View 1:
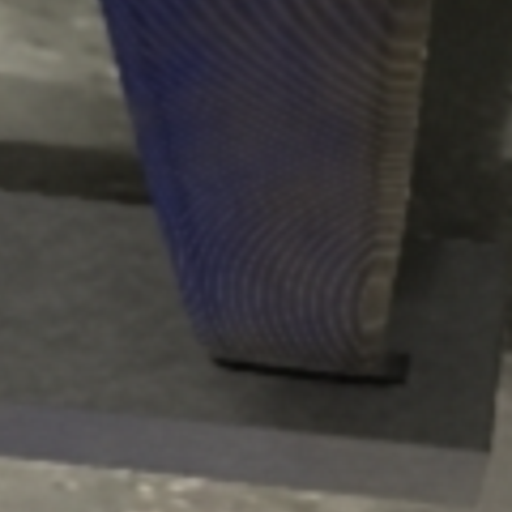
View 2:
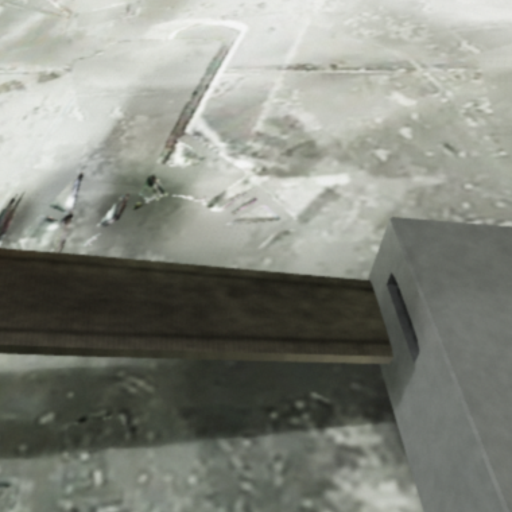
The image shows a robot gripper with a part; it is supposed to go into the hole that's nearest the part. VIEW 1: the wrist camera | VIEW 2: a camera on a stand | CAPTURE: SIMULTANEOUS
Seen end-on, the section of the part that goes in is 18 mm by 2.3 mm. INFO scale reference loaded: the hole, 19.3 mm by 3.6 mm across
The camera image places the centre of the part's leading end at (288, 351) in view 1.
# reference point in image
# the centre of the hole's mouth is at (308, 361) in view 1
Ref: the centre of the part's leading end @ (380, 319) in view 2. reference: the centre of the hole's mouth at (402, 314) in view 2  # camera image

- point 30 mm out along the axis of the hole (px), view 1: (310, 284)
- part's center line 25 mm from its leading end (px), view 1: (283, 288)
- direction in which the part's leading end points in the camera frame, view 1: [-0.02, 0.26, 0.97]
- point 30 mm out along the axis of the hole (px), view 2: (228, 302)
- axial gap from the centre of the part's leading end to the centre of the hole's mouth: 4.5 mm
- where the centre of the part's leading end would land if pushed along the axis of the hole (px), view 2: (406, 321)
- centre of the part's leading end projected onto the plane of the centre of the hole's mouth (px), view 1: (288, 361)
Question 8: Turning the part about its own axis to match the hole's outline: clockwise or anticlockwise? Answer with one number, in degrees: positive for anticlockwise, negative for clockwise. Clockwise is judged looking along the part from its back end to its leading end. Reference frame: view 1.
2.8
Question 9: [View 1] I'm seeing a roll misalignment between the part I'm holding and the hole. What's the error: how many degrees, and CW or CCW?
2.8° CW
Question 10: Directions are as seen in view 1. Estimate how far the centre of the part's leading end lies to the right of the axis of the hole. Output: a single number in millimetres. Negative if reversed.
-1.9
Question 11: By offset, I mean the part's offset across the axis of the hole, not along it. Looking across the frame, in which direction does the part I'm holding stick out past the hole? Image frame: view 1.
To the left.
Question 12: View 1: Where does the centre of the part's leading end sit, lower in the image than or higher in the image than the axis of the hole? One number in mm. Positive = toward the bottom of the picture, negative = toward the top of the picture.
0.1
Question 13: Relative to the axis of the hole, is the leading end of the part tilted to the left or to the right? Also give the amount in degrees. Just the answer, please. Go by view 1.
0.9 deg right
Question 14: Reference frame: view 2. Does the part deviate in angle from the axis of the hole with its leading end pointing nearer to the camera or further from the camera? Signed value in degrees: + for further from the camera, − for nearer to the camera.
1.0
